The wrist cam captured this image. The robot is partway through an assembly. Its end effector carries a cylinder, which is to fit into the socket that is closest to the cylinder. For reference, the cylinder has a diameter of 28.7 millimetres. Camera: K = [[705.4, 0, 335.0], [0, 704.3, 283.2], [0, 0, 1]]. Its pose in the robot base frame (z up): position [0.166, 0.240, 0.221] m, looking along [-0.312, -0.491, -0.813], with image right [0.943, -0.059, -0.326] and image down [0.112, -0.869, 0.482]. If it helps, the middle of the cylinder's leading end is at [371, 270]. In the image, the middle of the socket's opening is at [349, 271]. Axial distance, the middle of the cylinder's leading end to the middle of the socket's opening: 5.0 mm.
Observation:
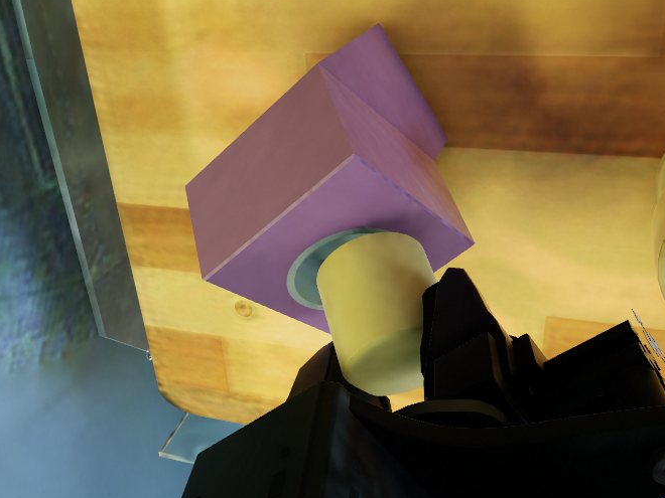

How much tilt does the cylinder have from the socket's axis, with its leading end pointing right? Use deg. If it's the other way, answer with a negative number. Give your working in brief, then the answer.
Leading end at [371, 270]
20 mm back along its center line: [393, 333]
If it were straight, that would be at [394, 334]
The difference has a component of 1.4 px left
At about 4.19 px/mm, that's 1.4 / 4.19 = 0.3 mm
Its rear end leans asin(0.3 / 20) = 1° that way, so its leading end points right
=> 1
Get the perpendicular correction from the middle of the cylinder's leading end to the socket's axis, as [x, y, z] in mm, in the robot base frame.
[-4.7, -5.0, 0.5]
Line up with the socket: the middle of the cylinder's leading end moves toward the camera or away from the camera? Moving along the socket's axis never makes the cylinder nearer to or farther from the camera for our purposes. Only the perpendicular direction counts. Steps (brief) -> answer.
Leading end at [371, 270], socket at [349, 271]
Gap along the axis ≈ 5.0 mm
Pushed straight in, it lands at [365, 255]
Its miss has a component of 9.2 px toward the camera
Scale that way ≈ 2.27 px/mm
Offset = 9.2 / 2.27 = 4.1 mm
=> away
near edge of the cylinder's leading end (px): [360, 236]
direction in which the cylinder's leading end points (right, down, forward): [-0.23, -0.77, 0.60]
